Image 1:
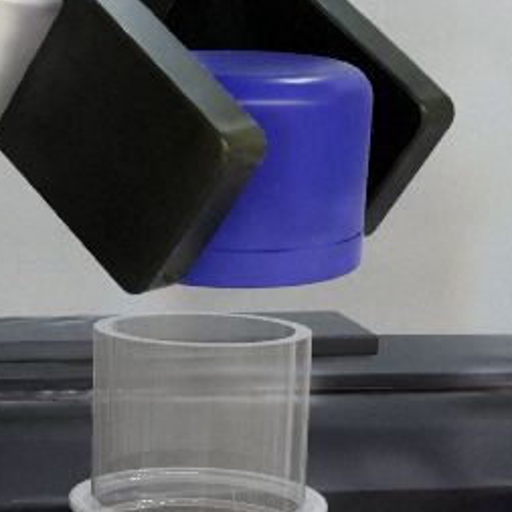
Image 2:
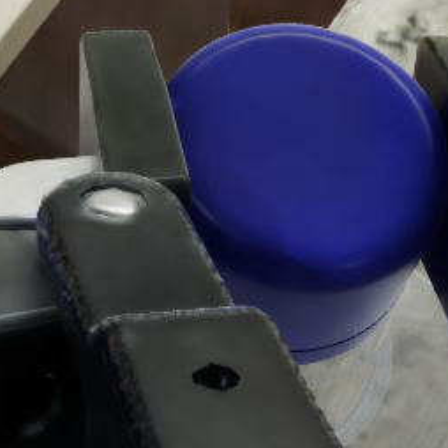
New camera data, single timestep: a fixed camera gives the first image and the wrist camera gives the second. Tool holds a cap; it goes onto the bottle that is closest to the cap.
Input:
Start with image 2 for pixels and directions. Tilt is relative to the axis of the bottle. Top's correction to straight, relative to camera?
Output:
5° toward the camera.

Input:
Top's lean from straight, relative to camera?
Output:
5° away from the camera.

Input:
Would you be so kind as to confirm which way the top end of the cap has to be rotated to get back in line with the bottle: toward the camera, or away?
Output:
Toward

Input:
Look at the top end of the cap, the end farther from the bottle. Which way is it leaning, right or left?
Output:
Right

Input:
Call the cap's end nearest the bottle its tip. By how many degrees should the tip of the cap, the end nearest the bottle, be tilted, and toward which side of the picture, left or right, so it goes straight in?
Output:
4° to the right

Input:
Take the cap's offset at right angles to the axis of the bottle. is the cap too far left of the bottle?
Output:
yes

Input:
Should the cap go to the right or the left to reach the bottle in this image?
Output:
The right

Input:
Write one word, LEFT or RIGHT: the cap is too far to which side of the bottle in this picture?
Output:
LEFT

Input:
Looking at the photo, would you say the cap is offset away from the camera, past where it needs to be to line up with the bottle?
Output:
Yes

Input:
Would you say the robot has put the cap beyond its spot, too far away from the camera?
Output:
Yes
